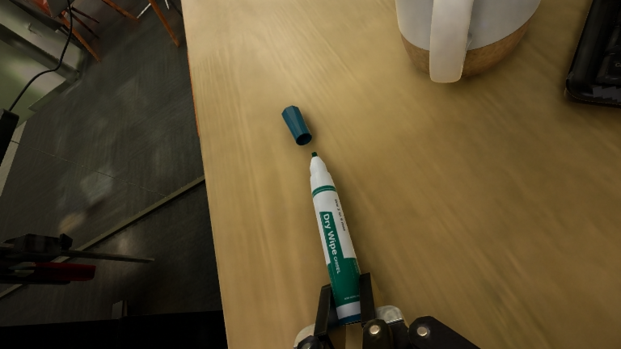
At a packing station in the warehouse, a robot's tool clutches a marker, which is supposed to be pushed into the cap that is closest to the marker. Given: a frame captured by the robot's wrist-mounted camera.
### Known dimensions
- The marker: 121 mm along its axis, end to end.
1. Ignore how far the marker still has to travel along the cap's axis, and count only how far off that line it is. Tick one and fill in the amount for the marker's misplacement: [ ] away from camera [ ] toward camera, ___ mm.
Toward camera, 2.3 mm
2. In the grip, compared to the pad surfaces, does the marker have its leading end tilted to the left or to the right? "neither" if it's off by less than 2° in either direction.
neither
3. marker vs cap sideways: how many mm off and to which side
2.7 mm, right
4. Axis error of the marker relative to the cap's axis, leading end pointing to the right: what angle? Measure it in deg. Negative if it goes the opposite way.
10.5
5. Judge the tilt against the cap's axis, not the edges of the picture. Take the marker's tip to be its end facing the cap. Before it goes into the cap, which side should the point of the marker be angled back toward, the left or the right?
It should be angled back toward the left.
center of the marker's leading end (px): (314, 152)
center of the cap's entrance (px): (303, 139)
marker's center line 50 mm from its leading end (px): (328, 207)
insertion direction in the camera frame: [-0.36, -0.76, 0.54]
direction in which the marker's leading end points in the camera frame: [-0.19, -0.81, 0.55]
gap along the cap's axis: 18.2 mm
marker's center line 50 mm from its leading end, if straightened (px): (341, 203)
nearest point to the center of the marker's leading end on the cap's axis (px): (312, 155)
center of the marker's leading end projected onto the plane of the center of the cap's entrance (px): (306, 136)
